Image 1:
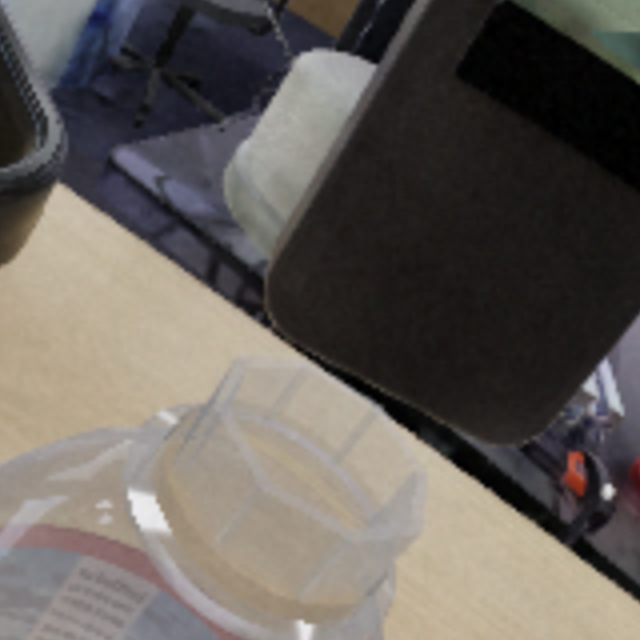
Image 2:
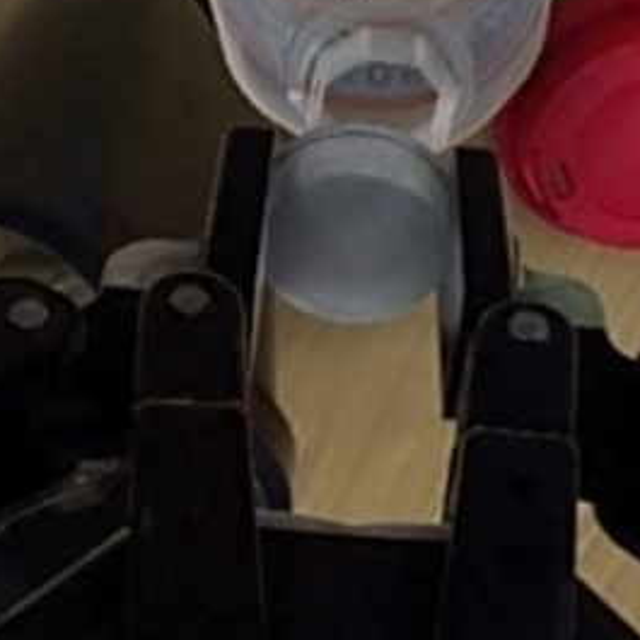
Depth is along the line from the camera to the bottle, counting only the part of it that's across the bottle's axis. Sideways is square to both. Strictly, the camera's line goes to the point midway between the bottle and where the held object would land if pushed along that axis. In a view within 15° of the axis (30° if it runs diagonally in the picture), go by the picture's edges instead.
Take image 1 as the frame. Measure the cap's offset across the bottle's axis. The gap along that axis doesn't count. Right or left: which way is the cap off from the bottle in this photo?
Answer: It's off to the left.

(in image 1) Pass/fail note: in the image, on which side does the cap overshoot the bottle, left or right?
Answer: Left

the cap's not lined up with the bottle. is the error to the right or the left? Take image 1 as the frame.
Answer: to the left

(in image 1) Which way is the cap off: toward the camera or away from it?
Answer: Away from the camera, 1.3 mm.

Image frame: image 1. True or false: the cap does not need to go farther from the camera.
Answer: True
